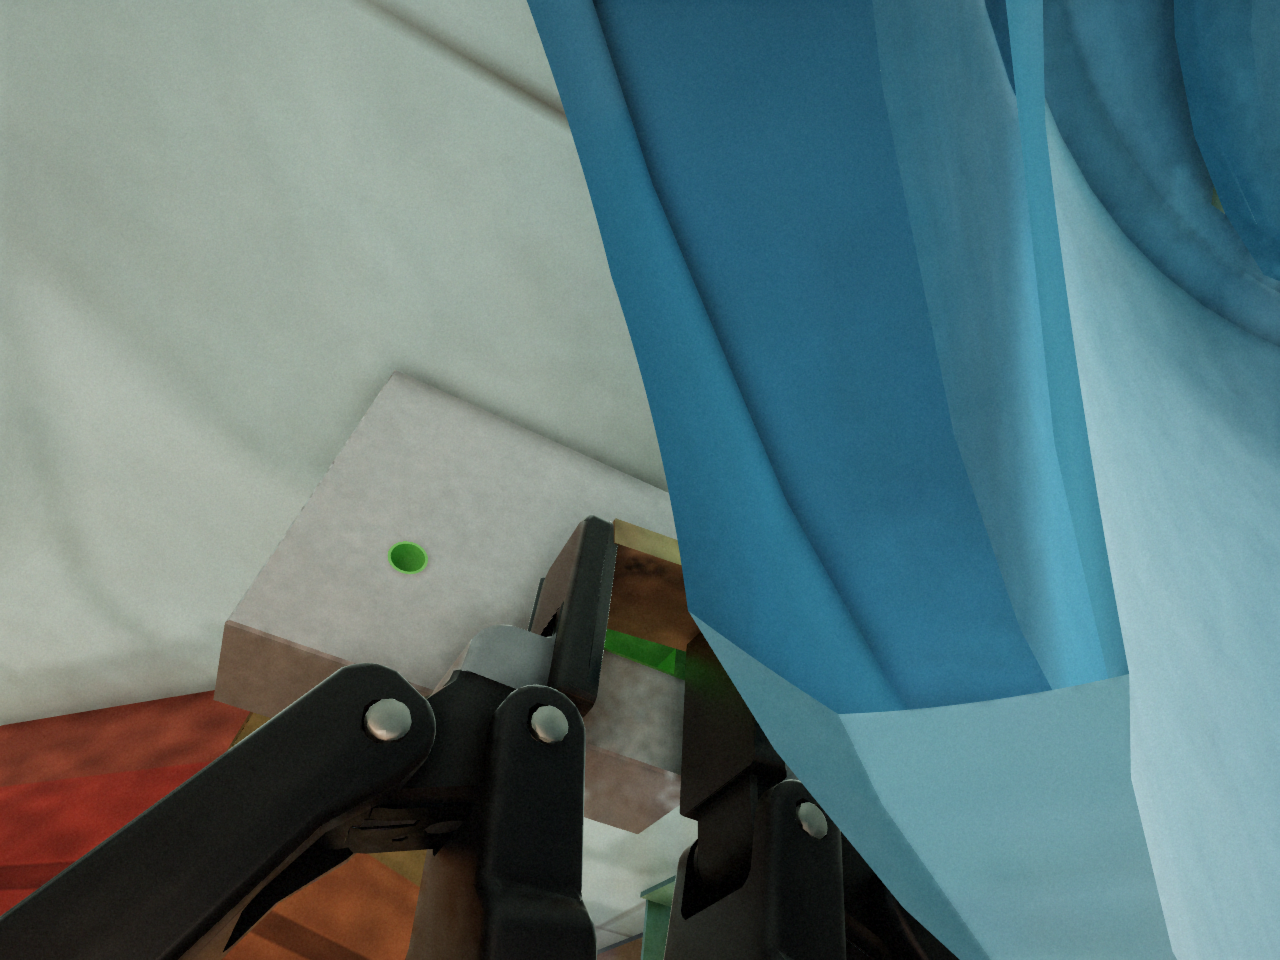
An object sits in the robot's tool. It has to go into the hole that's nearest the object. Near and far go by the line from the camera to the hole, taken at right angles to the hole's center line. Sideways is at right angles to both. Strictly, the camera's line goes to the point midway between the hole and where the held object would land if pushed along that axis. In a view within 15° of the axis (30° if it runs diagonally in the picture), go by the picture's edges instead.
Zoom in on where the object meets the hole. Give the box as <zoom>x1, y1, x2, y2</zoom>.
<zoom>490, 530, 710, 750</zoom>
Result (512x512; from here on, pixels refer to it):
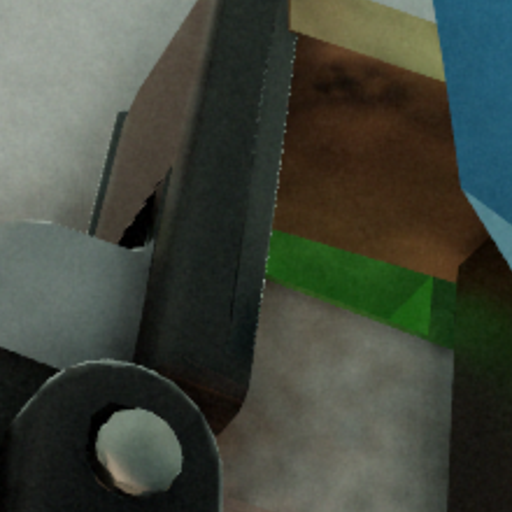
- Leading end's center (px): [312, 212]
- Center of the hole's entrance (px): [284, 248]
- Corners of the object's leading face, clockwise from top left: [164, 140], [451, 228], [454, 282], [158, 195]
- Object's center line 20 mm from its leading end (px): [428, 85]
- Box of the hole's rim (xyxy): [123, 159, 433, 335]
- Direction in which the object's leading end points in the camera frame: [-0.47, 0.62, 0.63]
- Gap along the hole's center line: 3.8 mm
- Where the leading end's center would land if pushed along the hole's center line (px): [293, 234]
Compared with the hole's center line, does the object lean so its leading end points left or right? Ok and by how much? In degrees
Left, 1°
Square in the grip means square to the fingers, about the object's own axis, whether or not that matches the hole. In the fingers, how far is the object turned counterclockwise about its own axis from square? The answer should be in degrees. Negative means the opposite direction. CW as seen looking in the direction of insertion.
7
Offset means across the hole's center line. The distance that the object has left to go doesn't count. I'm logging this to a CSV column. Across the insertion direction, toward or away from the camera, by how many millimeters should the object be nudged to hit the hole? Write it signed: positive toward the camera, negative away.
1.7
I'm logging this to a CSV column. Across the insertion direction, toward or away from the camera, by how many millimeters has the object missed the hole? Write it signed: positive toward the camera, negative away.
-1.7
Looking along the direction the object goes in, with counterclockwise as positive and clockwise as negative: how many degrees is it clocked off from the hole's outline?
7°
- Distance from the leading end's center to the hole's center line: 1.7 mm
